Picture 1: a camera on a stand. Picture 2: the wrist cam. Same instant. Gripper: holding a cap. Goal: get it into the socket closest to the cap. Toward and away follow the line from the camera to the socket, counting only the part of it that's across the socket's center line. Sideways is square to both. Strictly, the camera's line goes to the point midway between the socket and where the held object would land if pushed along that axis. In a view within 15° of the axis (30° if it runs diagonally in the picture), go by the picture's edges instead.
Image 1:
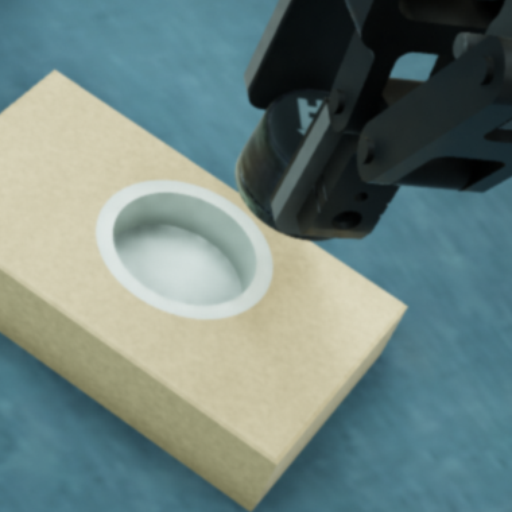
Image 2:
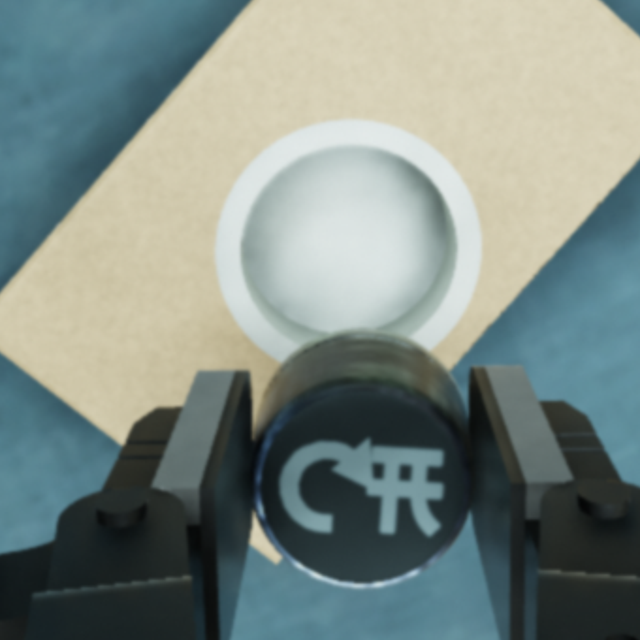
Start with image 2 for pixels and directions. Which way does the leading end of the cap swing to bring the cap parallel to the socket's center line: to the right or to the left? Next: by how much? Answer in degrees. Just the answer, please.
5° left
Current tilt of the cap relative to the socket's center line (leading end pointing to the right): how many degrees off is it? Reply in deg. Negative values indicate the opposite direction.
5
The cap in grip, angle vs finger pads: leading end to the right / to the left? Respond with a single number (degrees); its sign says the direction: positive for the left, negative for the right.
-1
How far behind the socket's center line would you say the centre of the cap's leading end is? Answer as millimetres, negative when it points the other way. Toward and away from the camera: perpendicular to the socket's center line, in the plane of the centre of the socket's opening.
20
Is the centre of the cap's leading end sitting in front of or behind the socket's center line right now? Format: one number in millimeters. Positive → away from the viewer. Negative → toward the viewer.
20
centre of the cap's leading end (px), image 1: [297, 188]
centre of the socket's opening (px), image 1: [185, 247]
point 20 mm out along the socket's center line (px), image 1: [210, 190]
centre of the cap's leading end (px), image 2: [362, 428]
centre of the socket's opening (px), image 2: [349, 251]
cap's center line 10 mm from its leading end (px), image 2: [361, 458]
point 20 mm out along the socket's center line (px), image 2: [358, 286]
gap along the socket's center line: 23 mm
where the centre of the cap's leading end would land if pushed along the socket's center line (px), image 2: [351, 372]
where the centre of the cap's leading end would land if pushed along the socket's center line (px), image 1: [266, 253]
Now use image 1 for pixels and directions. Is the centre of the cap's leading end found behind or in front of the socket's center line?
behind
